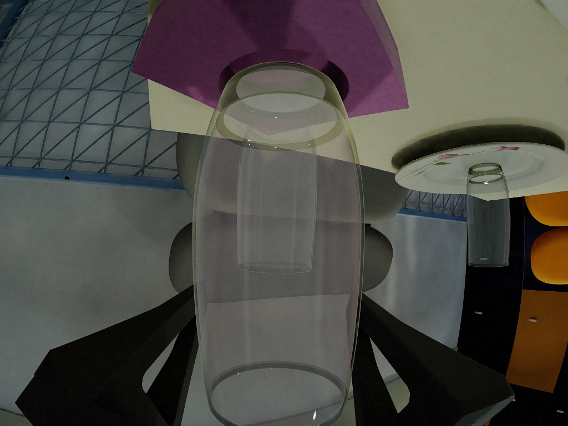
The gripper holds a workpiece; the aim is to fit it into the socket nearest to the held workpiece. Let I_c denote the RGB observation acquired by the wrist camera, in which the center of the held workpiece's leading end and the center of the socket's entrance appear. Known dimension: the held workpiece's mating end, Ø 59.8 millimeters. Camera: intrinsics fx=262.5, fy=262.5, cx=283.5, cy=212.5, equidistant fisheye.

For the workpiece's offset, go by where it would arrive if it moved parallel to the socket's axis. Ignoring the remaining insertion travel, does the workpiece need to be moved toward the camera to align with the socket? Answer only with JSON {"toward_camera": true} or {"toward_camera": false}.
{"toward_camera": false}
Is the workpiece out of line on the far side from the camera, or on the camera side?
On the camera side, 3.8 mm.
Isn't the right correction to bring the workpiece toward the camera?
No
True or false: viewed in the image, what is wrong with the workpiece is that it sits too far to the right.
False
